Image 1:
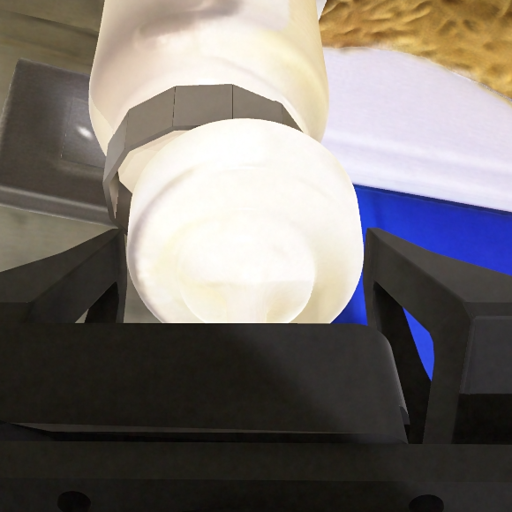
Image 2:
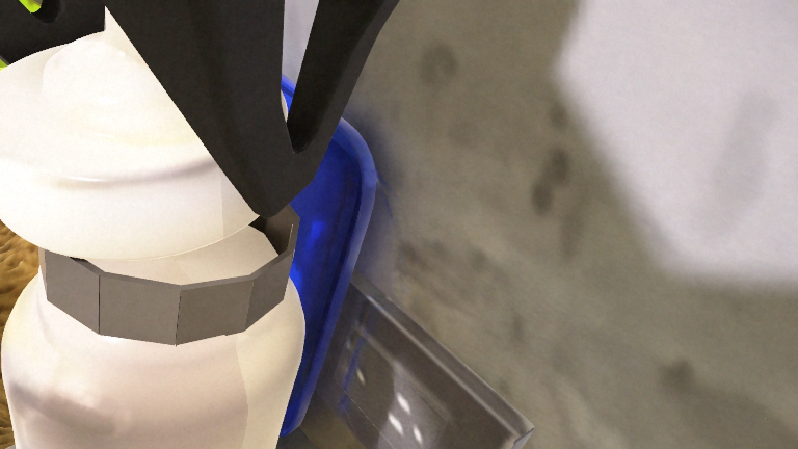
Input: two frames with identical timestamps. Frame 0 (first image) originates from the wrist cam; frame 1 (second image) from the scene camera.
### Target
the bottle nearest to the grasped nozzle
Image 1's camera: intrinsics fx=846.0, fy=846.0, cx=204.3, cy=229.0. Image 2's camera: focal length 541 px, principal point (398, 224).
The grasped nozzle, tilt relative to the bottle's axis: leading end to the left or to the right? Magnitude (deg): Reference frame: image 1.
0°
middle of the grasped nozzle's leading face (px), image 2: (152, 168)
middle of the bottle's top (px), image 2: (180, 209)
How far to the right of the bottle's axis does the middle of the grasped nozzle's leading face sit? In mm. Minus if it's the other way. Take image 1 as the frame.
8.8
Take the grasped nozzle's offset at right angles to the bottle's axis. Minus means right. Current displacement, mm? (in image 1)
-8.8 mm
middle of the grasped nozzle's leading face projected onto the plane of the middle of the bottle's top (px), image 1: (244, 202)
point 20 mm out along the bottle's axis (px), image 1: (205, 267)
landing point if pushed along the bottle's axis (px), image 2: (150, 191)
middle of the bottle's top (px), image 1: (207, 201)
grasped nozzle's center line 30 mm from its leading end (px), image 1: (246, 309)
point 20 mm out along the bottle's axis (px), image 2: (189, 121)
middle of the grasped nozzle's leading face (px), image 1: (244, 219)
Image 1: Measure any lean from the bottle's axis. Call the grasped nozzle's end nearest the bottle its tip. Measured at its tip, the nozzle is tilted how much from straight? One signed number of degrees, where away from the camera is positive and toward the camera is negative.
+11°
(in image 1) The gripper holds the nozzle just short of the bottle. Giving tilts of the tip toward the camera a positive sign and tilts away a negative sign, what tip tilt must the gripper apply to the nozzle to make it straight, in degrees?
+11°
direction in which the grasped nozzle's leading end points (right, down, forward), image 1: [0.03, -0.63, 0.77]
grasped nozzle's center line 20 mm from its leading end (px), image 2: (142, 79)
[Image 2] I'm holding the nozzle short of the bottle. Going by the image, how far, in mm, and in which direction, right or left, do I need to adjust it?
6.1 mm, right
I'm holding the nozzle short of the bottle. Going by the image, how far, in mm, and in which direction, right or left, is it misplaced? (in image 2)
6.1 mm, left
